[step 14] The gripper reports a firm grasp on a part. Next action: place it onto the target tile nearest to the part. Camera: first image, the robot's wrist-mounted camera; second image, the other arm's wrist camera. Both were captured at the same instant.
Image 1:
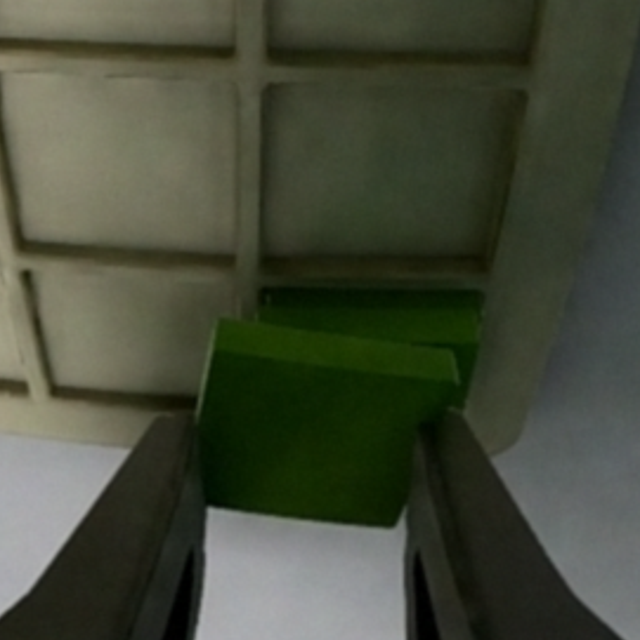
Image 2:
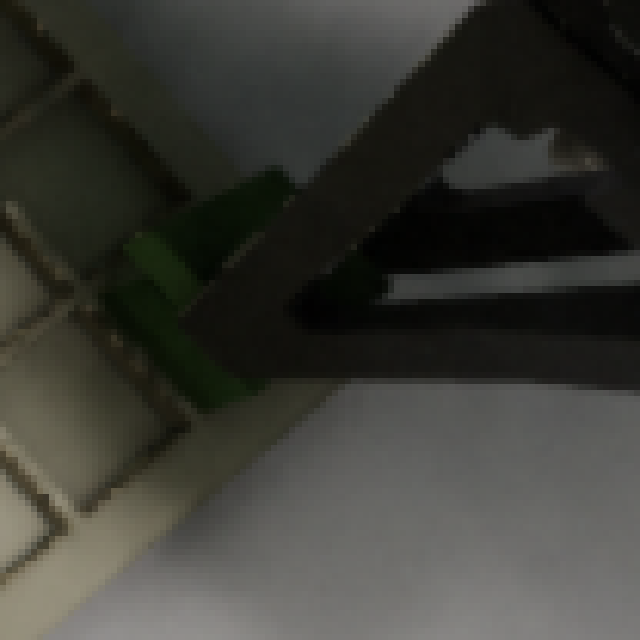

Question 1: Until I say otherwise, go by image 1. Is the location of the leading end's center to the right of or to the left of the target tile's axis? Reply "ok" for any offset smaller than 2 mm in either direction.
left

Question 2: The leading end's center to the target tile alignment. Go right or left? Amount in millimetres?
right, 5.6 mm

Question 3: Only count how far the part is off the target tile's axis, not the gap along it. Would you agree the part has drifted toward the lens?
Yes

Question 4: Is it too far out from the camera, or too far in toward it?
Too far in toward the camera, 6.0 mm.

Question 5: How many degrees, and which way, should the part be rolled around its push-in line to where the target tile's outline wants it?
10° counterclockwise.

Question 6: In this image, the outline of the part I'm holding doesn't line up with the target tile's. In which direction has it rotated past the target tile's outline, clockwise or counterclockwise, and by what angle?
Clockwise, 10°.

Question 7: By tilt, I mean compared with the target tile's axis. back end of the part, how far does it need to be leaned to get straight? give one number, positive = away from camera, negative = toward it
+9°

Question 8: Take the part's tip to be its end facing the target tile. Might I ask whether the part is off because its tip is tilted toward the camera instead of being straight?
No
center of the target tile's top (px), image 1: (360,409)
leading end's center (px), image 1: (311,416)
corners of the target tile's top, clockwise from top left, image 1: (252,339), (483,341), (451,465), (254,463)
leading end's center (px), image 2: (239,275)
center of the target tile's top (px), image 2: (252,293)
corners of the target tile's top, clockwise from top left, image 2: (145,277), (249,190), (359,310), (255,398)
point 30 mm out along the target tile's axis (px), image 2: (482,219)
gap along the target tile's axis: 5.3 mm
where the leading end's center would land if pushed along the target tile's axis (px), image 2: (203,287)
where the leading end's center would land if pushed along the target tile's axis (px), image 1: (312,380)
